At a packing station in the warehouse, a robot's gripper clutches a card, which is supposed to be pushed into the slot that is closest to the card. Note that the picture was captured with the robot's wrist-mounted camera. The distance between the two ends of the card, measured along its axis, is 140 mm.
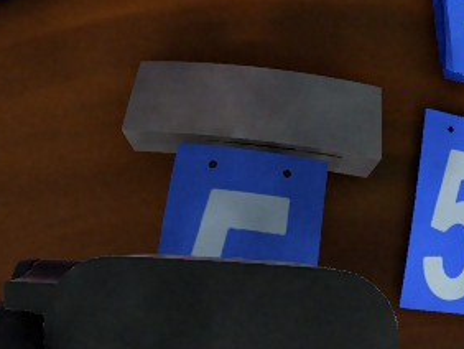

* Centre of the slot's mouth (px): [268, 146]
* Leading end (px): [252, 148]
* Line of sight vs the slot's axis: 63.3°
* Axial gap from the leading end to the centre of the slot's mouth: 4.0 mm
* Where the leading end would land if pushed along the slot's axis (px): [253, 142]
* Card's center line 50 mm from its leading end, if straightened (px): [240, 241]
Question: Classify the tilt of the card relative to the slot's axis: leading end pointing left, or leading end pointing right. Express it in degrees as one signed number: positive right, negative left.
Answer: -0.6
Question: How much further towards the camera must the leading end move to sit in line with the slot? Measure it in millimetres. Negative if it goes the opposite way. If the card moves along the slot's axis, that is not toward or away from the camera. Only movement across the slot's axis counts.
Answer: -2.8
